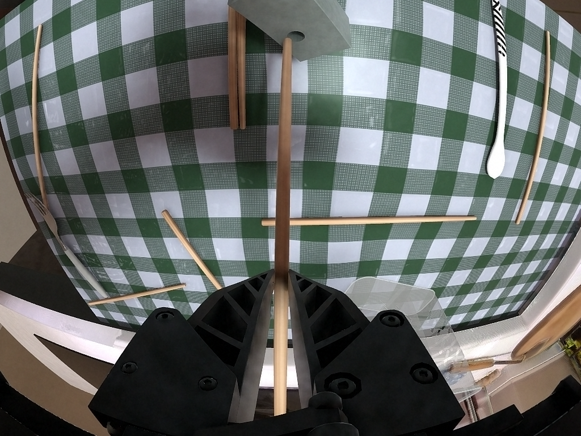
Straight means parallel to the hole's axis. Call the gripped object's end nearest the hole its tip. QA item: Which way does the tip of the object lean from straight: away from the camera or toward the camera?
The tip leans 2° away from the camera.
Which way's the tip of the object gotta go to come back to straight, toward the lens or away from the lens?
Toward
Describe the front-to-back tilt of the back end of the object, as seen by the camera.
Leaning toward the camera
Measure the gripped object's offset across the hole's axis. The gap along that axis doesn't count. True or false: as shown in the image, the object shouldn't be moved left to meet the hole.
True
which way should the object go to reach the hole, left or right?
right
